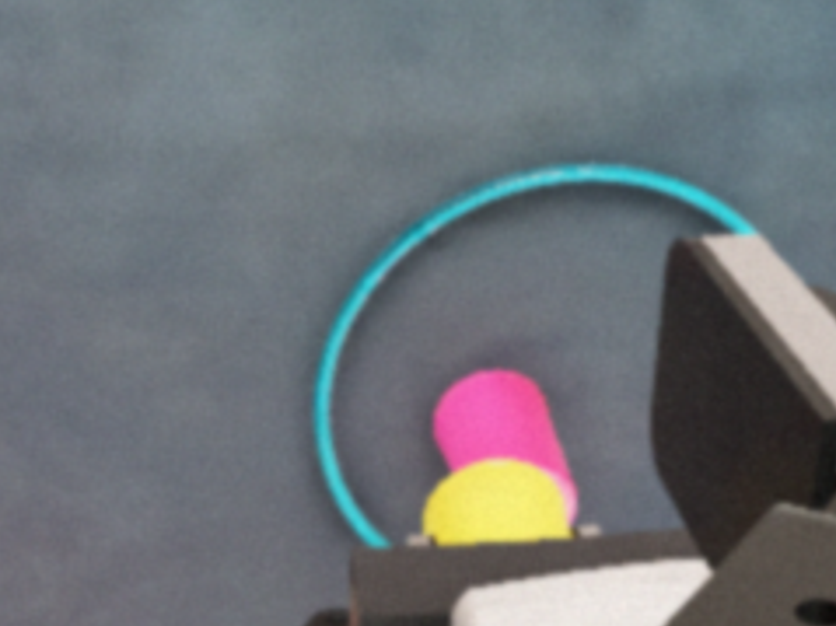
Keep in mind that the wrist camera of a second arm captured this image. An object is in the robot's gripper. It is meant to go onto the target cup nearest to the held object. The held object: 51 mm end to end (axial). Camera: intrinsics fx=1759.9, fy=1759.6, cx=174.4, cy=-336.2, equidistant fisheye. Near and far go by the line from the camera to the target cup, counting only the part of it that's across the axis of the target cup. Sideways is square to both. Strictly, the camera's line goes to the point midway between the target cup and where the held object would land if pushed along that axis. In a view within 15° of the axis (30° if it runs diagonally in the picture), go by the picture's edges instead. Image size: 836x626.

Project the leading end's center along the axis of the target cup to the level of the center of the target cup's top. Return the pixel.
(492, 514)

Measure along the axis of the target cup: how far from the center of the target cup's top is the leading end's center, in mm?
2.6 mm

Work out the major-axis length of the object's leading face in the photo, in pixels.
144 px

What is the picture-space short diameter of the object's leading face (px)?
116 px

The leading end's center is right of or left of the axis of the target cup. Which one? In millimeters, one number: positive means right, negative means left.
-8.4

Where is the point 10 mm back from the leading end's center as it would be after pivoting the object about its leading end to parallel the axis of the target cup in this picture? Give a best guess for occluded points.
(500, 538)

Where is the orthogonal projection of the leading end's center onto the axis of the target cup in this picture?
(527, 516)

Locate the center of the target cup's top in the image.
(525, 511)

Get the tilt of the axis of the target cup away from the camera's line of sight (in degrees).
33°

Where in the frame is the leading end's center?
(494, 519)
